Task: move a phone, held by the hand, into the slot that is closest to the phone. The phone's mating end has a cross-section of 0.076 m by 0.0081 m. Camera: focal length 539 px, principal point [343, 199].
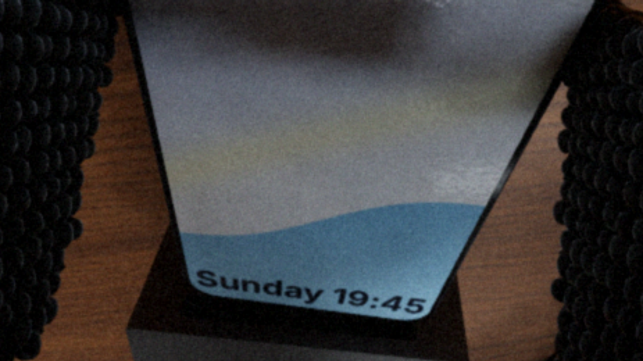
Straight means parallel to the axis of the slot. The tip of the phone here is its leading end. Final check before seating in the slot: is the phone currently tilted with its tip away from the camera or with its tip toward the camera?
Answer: It is tilted with its tip 9.6° away from the camera.

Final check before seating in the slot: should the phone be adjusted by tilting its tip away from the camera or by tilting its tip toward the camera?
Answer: It should be adjusted by tilting its tip 9.6° toward the camera.

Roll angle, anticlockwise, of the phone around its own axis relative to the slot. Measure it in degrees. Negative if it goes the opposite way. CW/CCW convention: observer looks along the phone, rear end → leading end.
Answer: -1.0

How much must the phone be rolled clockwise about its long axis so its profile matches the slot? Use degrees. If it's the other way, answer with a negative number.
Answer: -1.0
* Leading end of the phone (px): [310, 299]
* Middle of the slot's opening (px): [300, 317]
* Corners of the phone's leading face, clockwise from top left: [208, 274], [413, 301], [413, 324], [202, 297]
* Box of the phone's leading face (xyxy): [202, 274, 413, 324]
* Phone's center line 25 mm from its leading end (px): [316, 257]
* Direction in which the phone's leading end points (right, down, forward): [-0.11, 0.61, 0.78]
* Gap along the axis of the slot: 9.7 mm
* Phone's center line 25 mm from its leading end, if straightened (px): [316, 245]
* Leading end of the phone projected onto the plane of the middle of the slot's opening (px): [307, 317]
